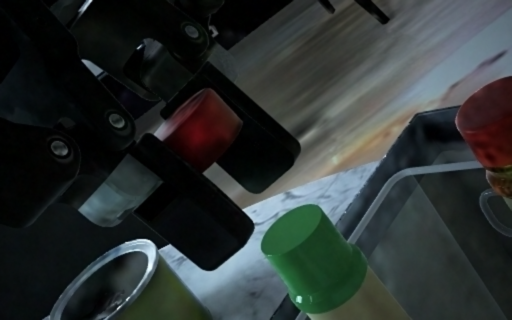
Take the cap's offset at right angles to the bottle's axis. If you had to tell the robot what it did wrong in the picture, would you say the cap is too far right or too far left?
I'd say it's too far left.

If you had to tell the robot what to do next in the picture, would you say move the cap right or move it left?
I'd say move it right.

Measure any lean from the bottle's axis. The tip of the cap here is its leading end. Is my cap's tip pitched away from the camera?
No.

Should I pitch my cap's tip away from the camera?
Yes.

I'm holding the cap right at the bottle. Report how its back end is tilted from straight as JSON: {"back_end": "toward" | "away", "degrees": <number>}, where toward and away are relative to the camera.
{"back_end": "away", "degrees": 9}

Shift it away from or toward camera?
Away

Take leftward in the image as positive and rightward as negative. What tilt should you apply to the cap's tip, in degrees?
7°
